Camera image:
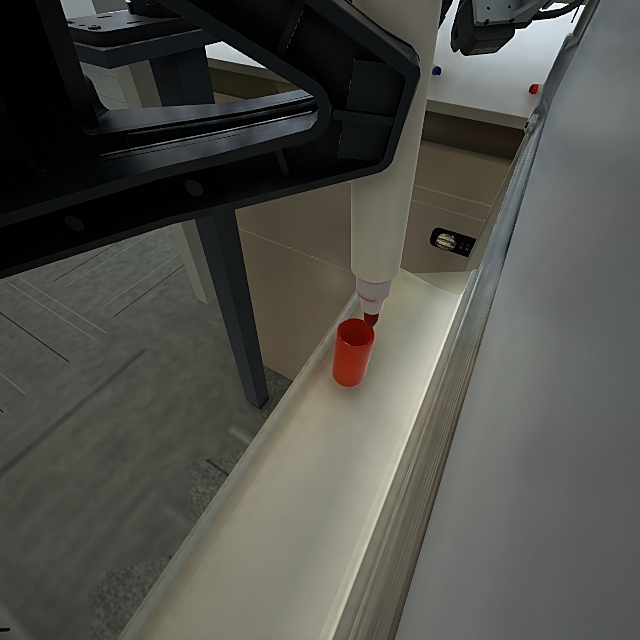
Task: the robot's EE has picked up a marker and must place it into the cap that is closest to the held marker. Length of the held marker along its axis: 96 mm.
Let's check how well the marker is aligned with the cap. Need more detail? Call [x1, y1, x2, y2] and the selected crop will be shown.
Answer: [300, 240, 430, 370]
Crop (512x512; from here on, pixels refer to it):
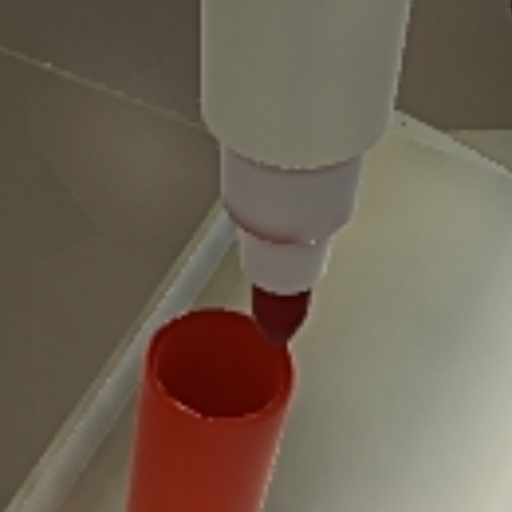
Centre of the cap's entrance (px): (220, 364)
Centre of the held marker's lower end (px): (277, 338)
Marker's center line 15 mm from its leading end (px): (290, 175)
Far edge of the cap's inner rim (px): (229, 316)
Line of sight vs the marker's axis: 41°
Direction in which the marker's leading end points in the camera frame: [0.06, 0.66, 0.75]
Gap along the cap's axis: 3 mm
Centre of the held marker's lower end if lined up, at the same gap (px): (224, 335)
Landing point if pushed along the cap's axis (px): (271, 367)

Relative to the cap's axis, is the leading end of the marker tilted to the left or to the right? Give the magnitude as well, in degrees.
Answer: 4° right
